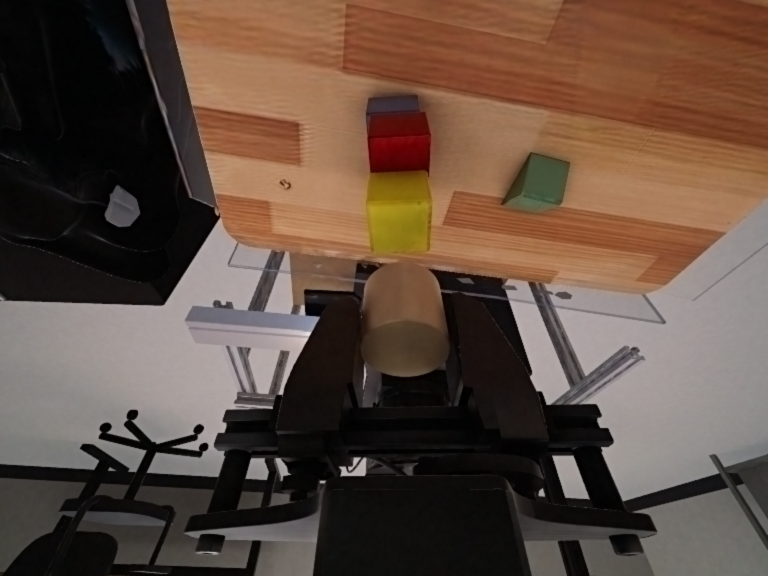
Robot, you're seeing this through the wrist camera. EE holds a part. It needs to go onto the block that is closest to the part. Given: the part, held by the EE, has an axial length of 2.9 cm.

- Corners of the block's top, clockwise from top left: (364, 204), (431, 201), (429, 253), (371, 255)
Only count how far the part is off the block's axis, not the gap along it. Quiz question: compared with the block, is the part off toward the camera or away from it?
Away from it
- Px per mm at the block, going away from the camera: 1.8
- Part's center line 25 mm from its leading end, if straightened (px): (403, 346)
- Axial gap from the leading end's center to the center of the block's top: 36 mm
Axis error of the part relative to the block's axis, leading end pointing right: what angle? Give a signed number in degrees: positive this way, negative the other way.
-0.9
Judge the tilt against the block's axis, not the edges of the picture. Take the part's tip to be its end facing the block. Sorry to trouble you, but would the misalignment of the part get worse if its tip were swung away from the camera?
Yes
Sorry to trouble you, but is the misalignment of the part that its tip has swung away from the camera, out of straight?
Yes
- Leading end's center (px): (401, 291)
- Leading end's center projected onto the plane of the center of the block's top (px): (400, 234)
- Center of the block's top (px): (399, 230)
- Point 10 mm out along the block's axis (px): (399, 244)
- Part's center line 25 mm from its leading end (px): (404, 341)
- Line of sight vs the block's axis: 36.4 degrees
